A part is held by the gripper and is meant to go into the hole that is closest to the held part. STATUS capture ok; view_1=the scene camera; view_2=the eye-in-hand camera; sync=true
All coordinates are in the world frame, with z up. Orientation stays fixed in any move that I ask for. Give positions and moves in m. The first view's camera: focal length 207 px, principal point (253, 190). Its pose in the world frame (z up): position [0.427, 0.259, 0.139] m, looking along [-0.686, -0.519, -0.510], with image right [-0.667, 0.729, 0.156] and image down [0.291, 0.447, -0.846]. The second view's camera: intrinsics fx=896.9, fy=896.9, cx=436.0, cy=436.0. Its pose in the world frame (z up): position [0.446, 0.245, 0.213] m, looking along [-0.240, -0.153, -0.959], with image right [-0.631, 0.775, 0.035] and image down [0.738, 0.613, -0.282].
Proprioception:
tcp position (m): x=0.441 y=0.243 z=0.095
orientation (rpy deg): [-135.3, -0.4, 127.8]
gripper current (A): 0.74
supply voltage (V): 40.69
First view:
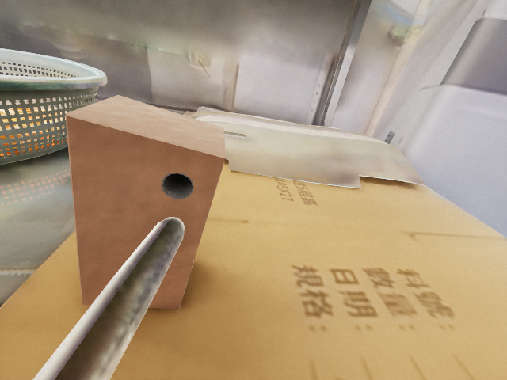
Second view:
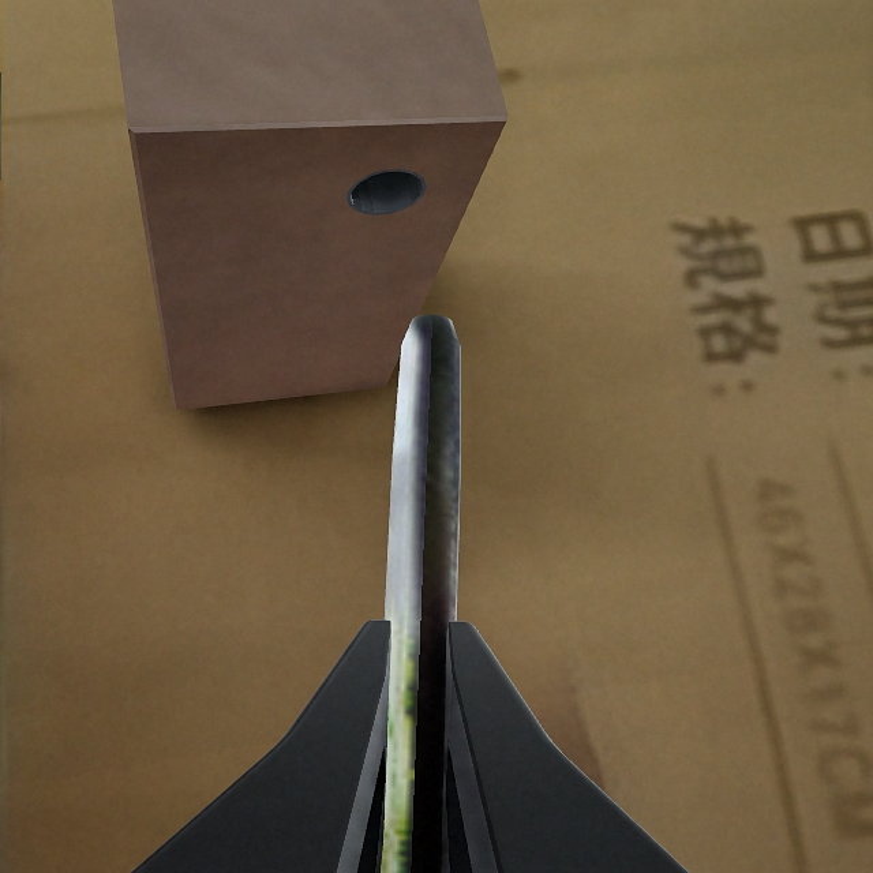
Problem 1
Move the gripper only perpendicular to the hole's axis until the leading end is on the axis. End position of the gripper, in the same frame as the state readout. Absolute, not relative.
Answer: x=0.443 y=0.241 z=0.095
